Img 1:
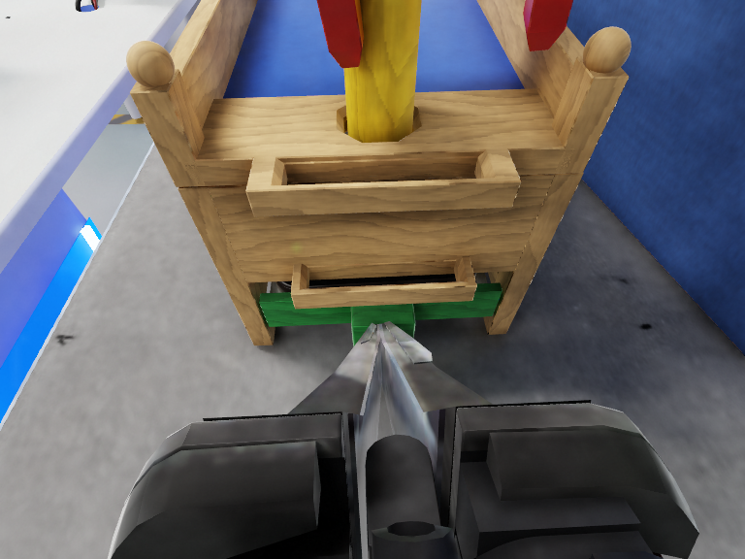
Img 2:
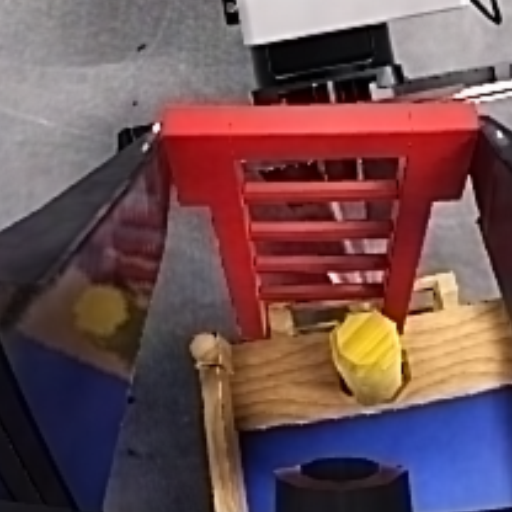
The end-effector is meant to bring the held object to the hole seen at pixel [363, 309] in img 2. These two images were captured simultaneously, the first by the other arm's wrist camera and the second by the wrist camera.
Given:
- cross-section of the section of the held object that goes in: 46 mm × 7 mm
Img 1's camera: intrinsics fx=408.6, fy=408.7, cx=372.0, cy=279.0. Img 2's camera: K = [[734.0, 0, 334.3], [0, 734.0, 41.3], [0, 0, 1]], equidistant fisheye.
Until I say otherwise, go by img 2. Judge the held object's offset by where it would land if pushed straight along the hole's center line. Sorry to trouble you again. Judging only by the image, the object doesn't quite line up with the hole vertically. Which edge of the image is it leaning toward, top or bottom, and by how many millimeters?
Bottom, 12.2 mm

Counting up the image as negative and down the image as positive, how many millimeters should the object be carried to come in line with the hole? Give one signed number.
-12.2 mm

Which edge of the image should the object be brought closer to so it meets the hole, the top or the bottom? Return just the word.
top

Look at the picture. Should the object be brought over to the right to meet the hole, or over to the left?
right

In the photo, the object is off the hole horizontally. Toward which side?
The left side

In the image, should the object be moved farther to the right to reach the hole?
Yes

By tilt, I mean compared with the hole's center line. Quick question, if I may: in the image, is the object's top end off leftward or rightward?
It is off 6° rightward.

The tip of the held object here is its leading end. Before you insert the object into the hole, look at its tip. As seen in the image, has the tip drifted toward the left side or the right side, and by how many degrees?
The left side, 6 degrees

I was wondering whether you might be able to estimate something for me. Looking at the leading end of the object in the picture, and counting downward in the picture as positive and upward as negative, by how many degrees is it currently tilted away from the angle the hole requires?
+10°

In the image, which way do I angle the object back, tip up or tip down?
Tip up

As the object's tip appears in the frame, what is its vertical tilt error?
Tip tilted down

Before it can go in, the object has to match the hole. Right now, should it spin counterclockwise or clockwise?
counterclockwise
